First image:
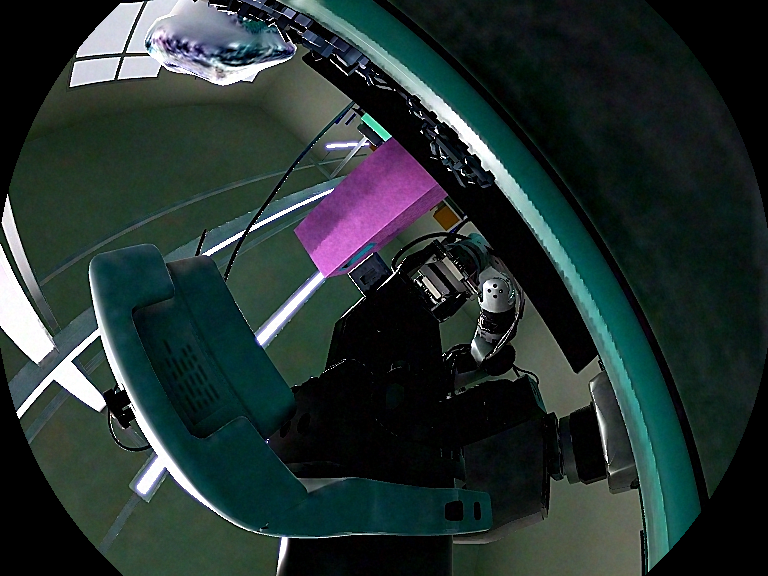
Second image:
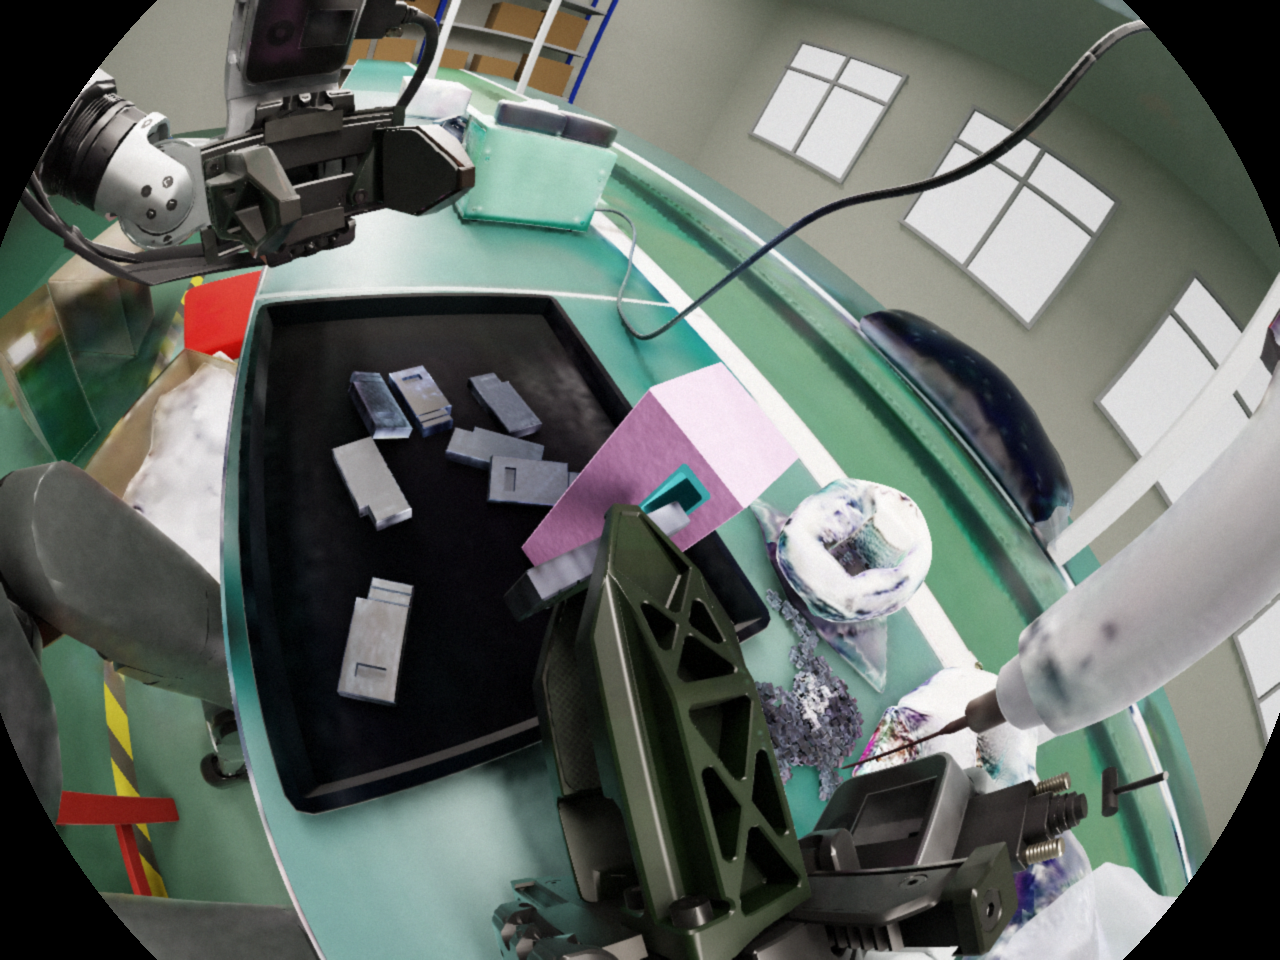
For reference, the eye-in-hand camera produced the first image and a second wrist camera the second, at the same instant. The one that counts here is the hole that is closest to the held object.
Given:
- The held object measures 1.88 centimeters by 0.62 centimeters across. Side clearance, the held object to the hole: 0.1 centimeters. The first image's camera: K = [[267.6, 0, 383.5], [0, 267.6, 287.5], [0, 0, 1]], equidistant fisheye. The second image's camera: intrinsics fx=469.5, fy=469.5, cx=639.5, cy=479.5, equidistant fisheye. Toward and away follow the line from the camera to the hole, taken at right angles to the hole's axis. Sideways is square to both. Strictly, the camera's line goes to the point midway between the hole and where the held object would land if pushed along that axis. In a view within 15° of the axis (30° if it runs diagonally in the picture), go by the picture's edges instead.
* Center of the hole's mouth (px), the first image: [357, 257]
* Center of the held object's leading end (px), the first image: [361, 262]
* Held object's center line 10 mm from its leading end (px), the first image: [373, 277]
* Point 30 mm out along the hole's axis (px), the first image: [388, 301]
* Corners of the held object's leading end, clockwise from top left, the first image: [347, 273], [372, 252], [376, 251], [351, 271]
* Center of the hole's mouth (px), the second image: [668, 505]
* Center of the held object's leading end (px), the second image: [661, 528]
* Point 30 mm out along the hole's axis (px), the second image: [583, 564]
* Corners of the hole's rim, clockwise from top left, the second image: [637, 511], [681, 470], [703, 498], [655, 535]
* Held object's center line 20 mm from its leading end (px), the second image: [601, 560]
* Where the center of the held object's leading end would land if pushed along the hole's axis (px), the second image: [673, 520]
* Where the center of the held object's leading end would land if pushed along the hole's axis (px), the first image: [356, 255]
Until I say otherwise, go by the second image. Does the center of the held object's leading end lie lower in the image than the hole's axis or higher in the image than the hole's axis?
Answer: Lower
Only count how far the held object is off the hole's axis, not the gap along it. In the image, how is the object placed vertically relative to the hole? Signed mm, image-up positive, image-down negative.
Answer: -3.8 mm
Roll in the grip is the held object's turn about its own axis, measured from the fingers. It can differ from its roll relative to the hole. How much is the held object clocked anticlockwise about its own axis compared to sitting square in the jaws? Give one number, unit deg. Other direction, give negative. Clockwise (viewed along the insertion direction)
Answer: -5.2
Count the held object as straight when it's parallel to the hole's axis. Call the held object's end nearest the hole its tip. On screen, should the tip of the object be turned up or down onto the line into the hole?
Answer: up
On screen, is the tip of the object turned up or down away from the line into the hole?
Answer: down
